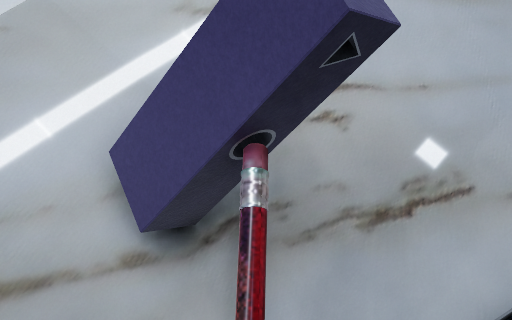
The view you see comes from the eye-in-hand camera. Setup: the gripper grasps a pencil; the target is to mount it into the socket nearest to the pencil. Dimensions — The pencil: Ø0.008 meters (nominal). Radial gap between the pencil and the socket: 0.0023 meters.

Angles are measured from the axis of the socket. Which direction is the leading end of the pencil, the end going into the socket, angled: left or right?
right
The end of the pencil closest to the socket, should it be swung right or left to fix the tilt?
It should be swung left.
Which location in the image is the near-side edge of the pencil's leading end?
(253, 141)
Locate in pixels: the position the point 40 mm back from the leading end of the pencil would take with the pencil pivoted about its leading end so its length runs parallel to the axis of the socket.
(321, 272)
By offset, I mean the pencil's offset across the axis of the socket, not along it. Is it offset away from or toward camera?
Toward
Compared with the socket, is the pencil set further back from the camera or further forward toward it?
Further forward
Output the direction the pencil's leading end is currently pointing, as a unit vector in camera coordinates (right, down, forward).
[0.03, -0.91, 0.42]
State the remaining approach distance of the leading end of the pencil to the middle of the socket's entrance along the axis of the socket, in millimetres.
2 mm
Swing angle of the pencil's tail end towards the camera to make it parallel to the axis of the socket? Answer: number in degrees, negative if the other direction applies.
-5.9
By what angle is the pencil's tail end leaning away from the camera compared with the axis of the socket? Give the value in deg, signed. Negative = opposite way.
-5.9
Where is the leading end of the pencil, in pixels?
(255, 147)
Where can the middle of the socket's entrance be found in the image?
(252, 145)
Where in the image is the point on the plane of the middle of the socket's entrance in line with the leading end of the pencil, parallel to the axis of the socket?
(252, 141)
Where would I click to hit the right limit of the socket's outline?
(271, 135)
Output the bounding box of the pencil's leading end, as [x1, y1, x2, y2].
[243, 141, 268, 152]
